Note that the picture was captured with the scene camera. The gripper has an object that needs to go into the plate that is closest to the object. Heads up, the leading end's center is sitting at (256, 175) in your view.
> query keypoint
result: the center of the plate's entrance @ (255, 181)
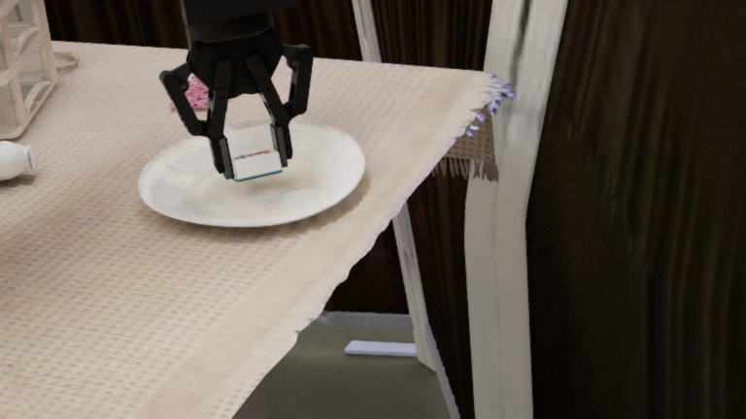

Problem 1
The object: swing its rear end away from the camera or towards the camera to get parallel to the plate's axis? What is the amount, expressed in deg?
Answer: 17° towards
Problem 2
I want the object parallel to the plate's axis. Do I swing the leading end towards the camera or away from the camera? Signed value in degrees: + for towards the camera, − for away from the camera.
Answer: -17
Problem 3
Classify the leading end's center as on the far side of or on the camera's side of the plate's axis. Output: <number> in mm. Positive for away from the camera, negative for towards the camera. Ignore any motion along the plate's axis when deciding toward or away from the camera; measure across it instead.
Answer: 0
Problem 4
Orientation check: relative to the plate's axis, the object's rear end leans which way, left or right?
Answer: Left
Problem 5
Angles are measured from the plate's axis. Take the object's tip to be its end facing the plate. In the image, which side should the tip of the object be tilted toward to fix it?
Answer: Left
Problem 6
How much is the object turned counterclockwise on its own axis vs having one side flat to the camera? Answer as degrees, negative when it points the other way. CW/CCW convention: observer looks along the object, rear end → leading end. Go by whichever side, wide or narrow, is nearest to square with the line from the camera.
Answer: 9
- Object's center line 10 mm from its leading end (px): (254, 164)
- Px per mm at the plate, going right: 1.1
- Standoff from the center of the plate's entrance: 5 mm
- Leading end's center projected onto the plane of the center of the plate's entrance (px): (257, 180)
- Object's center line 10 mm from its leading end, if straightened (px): (255, 165)
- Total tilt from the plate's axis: 17°
